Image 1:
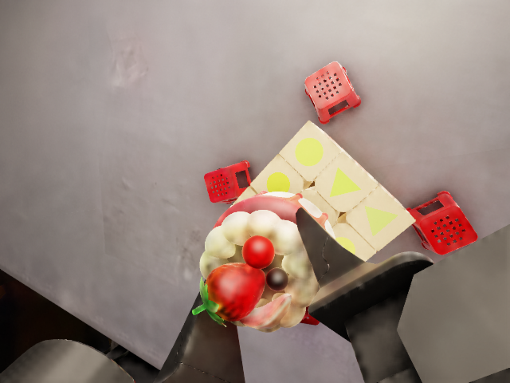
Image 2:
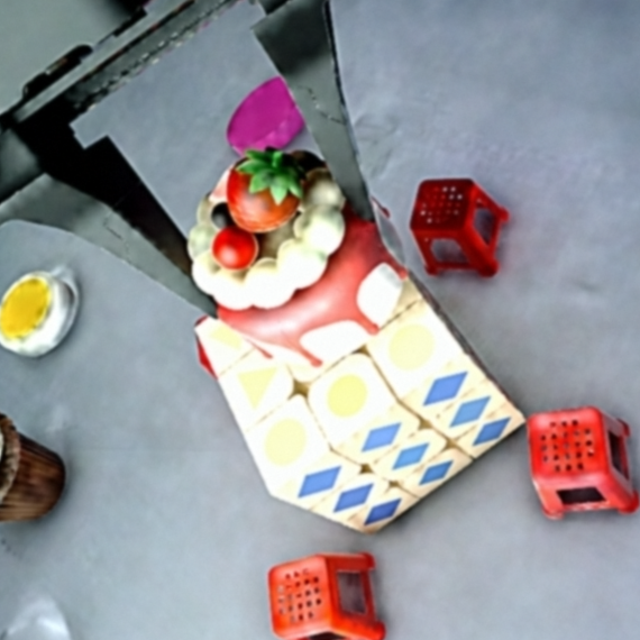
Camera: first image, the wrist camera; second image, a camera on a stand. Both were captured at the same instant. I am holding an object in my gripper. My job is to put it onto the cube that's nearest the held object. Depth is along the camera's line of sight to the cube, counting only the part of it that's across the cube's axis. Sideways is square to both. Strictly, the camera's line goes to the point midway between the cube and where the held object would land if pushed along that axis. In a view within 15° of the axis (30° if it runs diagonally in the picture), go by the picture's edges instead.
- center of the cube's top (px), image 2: (314, 338)
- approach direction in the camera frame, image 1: [0.35, -0.10, 0.93]

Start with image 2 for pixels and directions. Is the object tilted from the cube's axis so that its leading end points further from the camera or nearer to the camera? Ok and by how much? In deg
0°
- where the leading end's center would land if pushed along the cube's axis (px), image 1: (291, 238)

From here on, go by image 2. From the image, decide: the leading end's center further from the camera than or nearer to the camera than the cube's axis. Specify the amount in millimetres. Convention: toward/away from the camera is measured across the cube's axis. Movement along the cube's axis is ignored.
2.7 mm nearer

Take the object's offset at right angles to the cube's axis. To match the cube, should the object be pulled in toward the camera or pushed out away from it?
Pushed out
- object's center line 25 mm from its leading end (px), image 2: (288, 248)
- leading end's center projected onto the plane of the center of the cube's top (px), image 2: (350, 305)
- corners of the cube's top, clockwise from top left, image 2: (192, 328), (353, 199), (464, 351), (270, 497)
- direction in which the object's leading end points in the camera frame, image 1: [0.34, -0.10, 0.93]
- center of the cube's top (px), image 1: (308, 216)
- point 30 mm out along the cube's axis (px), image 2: (275, 308)
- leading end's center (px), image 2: (322, 279)
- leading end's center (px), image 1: (282, 247)
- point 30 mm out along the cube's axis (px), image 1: (299, 226)

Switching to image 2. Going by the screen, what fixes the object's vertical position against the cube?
Bring it lower
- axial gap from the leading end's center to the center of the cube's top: 23.3 mm
